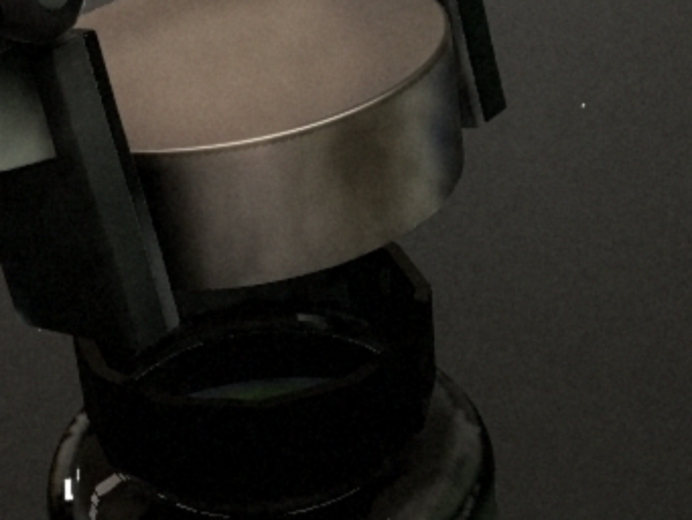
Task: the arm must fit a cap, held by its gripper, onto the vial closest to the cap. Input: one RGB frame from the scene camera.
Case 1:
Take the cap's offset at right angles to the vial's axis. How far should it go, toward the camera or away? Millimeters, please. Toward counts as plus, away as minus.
-3.9 mm

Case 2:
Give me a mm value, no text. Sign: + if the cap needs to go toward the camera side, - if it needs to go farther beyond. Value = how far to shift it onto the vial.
-3.9

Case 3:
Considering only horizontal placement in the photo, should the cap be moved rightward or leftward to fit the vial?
It should be moved leftward.

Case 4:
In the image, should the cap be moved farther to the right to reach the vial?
No

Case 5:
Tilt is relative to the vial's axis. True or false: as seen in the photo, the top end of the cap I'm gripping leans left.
True

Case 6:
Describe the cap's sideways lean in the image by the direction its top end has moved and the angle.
Left, 3.6°

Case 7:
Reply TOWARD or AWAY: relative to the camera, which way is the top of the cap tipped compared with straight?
AWAY

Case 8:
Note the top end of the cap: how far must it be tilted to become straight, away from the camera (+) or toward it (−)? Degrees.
-3.1°
